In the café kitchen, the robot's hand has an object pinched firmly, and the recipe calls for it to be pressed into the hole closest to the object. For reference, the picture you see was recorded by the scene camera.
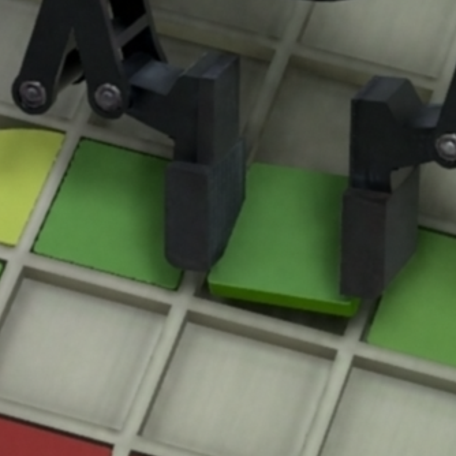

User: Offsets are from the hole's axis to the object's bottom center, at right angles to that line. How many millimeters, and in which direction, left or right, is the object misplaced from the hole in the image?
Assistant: 2.1 mm, right
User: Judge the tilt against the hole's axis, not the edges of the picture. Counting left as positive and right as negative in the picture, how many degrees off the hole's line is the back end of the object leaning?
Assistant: 11°
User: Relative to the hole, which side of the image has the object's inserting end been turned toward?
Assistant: Right
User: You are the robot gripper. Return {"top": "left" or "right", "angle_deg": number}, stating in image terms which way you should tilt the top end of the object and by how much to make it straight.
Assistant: {"top": "right", "angle_deg": 11}
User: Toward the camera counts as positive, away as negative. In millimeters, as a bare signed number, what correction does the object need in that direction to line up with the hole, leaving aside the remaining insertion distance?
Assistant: -0.7
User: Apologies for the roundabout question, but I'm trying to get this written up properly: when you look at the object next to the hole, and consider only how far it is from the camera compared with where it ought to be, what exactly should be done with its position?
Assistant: Move it farther from the camera
